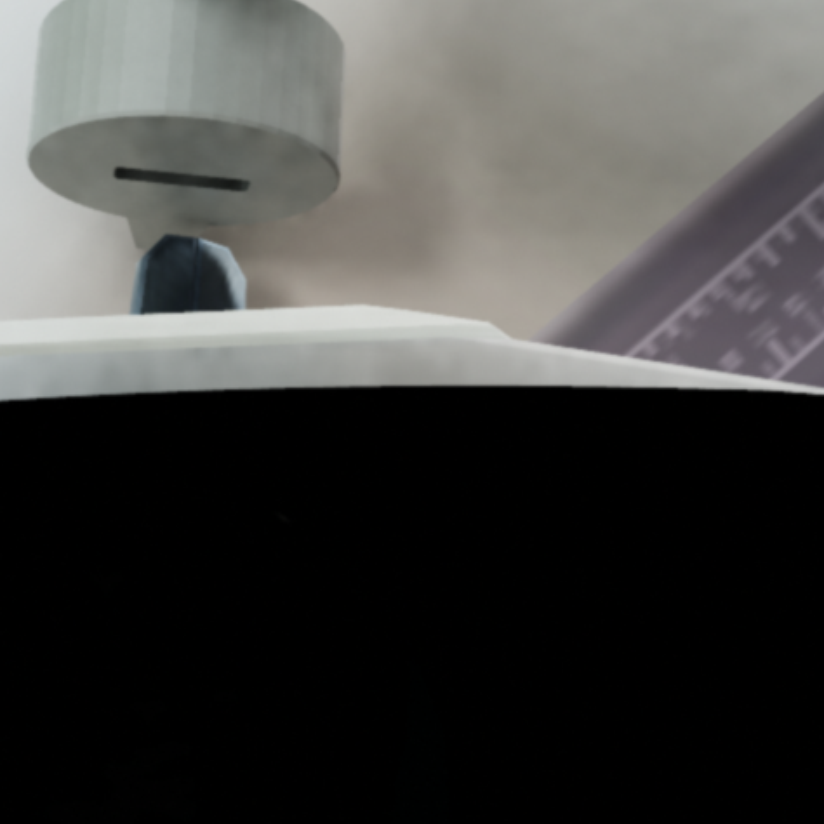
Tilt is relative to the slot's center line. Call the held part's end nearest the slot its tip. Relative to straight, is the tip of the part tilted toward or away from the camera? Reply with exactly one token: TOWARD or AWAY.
AWAY
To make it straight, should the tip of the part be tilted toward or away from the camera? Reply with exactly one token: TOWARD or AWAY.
TOWARD
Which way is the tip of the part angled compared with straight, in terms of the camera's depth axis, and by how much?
Away from the camera, 8°
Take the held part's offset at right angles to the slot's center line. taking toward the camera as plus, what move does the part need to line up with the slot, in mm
+21.9 mm
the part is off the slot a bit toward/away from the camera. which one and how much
away, 21.9 mm
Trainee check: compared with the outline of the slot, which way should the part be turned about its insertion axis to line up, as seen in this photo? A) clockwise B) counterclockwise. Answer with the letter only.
B
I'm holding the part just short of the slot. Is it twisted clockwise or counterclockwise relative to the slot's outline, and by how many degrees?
Clockwise, 15 degrees.
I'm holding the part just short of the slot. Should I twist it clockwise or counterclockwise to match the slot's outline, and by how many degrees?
Counterclockwise, 15 degrees.
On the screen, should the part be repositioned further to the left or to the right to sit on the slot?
It should be repositioned further to the left.
